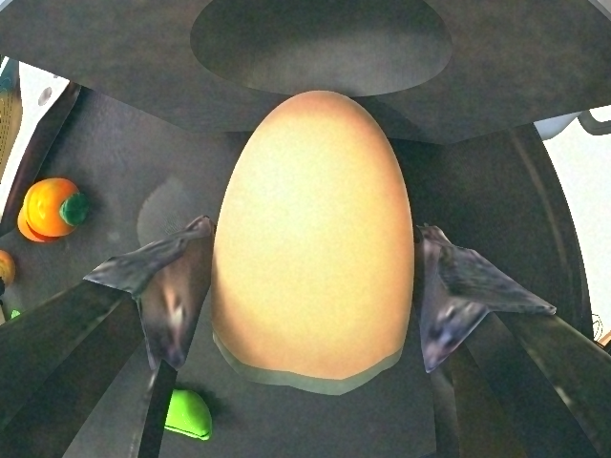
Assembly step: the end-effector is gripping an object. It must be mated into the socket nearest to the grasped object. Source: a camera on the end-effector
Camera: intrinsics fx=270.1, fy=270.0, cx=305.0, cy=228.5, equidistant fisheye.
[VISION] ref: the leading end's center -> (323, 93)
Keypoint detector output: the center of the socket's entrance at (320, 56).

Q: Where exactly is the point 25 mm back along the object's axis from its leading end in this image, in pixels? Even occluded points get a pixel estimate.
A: (316, 215)
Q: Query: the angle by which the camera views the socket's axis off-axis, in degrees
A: 62
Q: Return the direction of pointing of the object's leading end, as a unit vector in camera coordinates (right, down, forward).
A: [0.05, -0.98, -0.18]
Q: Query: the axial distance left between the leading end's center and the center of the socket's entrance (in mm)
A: 2.8
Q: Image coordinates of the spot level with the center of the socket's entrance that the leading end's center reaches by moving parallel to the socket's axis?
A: (323, 81)
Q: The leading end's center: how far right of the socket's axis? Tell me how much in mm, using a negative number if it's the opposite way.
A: +0.6
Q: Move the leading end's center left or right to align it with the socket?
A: Left
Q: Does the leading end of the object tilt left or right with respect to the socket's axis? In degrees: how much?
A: 1° right
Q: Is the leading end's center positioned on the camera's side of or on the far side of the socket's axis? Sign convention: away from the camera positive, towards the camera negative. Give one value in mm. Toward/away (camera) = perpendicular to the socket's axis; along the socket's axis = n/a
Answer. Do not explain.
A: +11.0
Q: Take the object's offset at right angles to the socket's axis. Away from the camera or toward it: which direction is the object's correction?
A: Toward the camera.
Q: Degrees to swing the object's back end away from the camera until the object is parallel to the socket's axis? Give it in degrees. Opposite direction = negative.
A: -2
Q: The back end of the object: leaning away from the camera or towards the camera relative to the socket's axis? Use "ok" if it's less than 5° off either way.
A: ok
